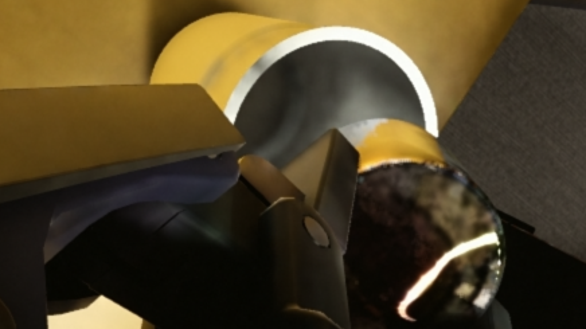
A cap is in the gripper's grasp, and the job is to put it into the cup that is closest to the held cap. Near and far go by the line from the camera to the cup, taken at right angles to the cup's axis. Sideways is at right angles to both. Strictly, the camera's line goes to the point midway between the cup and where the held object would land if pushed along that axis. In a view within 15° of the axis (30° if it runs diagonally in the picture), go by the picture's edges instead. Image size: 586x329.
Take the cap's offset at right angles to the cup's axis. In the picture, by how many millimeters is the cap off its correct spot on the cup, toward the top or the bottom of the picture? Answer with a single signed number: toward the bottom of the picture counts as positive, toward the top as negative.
+6.3 mm
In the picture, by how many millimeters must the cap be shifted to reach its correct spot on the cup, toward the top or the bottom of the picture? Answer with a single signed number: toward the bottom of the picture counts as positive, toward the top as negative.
-6.3 mm
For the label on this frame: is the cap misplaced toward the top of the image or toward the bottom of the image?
Bottom
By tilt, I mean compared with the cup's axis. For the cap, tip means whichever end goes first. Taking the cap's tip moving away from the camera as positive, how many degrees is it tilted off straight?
15°
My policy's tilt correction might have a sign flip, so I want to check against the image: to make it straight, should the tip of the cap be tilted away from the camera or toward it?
The tip should be tilted toward the camera.
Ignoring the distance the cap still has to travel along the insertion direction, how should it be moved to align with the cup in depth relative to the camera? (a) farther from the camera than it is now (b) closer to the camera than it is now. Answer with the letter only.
a
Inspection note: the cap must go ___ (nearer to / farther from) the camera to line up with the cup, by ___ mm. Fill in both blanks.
Farther from, 1.1 mm
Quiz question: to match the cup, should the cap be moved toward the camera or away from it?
Away from it
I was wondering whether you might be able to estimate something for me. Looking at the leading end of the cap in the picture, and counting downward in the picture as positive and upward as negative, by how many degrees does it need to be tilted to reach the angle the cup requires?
+13°
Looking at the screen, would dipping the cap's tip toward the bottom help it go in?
Yes
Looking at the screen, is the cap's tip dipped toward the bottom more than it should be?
No
